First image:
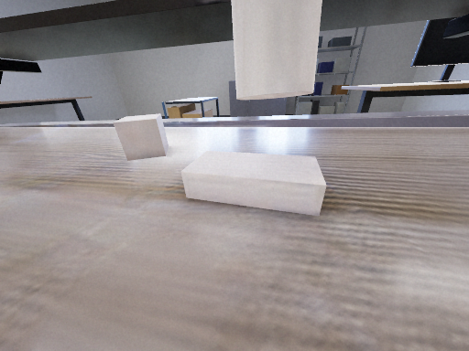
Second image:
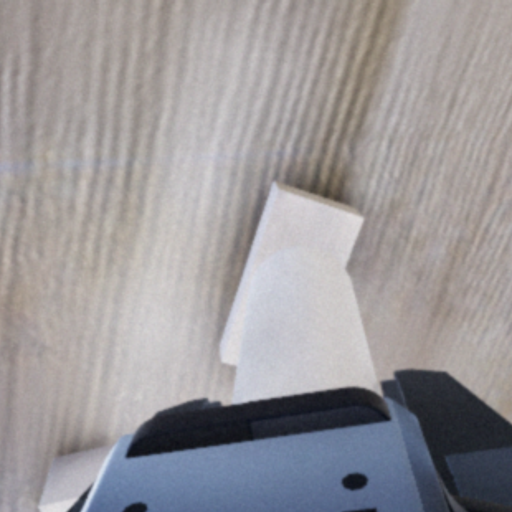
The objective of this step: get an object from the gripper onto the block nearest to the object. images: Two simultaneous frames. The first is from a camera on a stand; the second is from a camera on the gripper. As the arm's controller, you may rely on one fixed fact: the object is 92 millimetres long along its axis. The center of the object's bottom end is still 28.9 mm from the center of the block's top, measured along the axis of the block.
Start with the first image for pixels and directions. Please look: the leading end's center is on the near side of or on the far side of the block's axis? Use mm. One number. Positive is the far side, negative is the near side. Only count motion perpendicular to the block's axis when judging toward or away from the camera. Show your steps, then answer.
The first image: leading end at (273, 96), block at (251, 163)
The second image: leading end at (300, 297), block at (289, 293)
Let g be the gap along the axis, d the offset away from the first image's camera, and s the offset to the right in the first image
s ≈ 8.4 mm
In the first image it looks 27.1 mm out along the axis: 0.92 g + 0.4 d - 0.02 s = 27.1
In the second image it looks 2.5 mm across the axis (right is positive): -0.86 d + 0.51 s = 2.5
Solving: g = 28.7 mm, d = 2.1 mm
Answer: +2.1
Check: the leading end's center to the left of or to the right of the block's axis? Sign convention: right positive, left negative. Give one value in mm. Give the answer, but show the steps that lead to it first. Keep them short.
Leading end at (273, 96), block at (251, 163)
Gap along the axis ≈ 28.9 mm
Pushed straight on, it lands at (269, 162)
Its miss has a component of 17.6 px right
Scale that way ≈ 2.09 px/mm
Offset = 17.6 / 2.09 = 8.4 mm
Answer: +8.4
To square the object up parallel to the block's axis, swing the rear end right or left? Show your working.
Leading end at (273, 96)
20 mm back along its center line: (274, 36)
If it were straight, that would be at (276, 33)
The difference has a component of 2.2 px left
At about 2.88 px/mm, that's 2.2 / 2.88 = 0.8 mm
Its rear end leans asin(0.8 / 20) = 2° that way, so its leading end points right
Answer: right
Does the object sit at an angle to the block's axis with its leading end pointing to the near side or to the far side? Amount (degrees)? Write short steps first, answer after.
If it were straight, the object would be seen about 87° from end-on
It's seen about 93° from end-on
Its rear end leans 93 - 87 = 6° to the far side, so its leading end points to the near side
Answer: near side, 6°
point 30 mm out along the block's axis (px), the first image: (252, 94)
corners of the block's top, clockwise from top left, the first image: (179, 171), (206, 150), (315, 156), (327, 185)
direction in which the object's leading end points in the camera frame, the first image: [0.06, 0.93, 0.36]
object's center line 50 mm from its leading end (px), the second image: (304, 378)
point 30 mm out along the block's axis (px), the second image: (301, 327)
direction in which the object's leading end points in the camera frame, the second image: [0.00, -0.48, 0.88]
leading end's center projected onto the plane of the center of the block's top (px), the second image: (289, 267)
